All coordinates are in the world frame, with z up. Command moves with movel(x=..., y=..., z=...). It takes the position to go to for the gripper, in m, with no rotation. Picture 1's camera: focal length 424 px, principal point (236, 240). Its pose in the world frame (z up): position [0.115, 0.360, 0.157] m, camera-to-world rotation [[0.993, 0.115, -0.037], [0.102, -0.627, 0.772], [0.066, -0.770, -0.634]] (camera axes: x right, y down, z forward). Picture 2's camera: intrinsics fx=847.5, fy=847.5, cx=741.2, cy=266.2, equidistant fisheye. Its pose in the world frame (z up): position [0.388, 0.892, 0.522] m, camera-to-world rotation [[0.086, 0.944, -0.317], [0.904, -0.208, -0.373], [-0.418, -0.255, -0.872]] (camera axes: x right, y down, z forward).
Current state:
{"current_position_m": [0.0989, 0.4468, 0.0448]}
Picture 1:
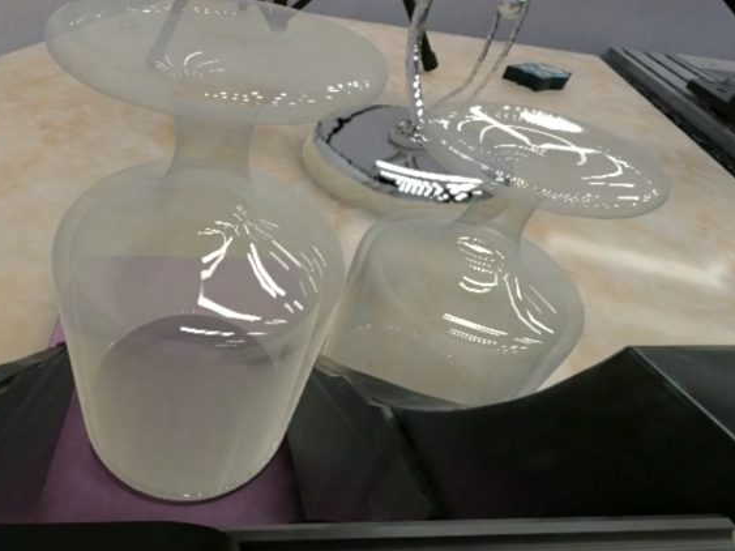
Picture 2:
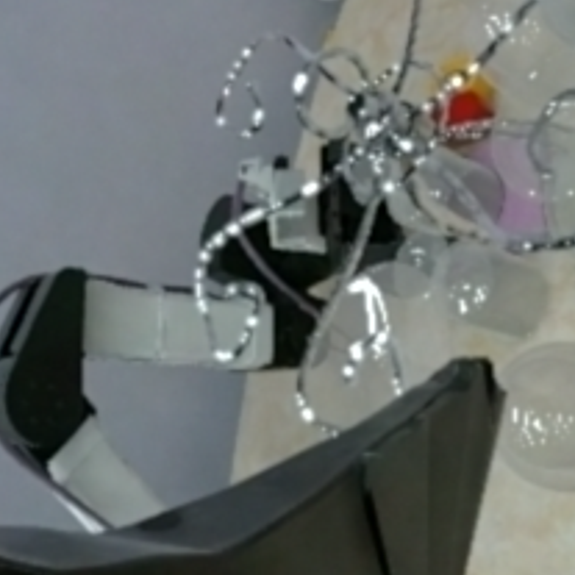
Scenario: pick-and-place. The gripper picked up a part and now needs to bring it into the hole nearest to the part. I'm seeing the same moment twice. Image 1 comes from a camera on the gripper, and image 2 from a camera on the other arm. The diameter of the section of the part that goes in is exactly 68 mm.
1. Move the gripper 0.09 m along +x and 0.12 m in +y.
movel(x=0.1889, y=0.5668, z=0.0448)
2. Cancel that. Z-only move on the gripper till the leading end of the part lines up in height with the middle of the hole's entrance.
movel(x=0.0989, y=0.4468, z=0.0428)
